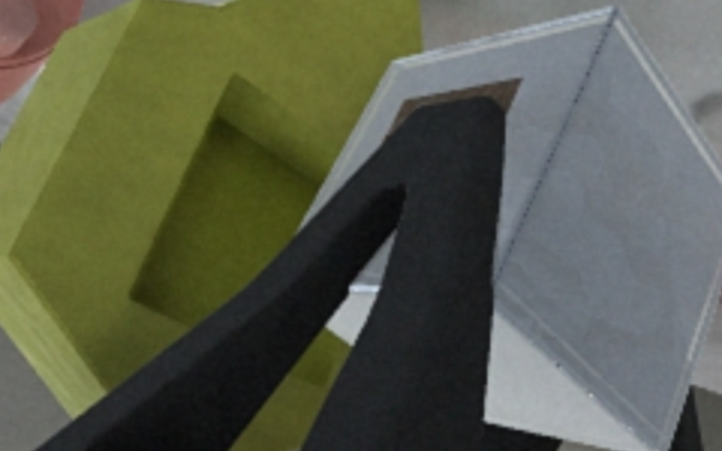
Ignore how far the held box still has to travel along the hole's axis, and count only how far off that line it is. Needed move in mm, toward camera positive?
7.2 mm

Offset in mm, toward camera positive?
-7.2 mm

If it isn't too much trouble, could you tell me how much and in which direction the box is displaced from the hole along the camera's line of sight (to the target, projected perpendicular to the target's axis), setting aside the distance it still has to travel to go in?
7.2 mm away from the camera

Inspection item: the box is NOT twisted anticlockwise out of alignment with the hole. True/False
True

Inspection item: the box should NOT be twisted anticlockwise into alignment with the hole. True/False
False
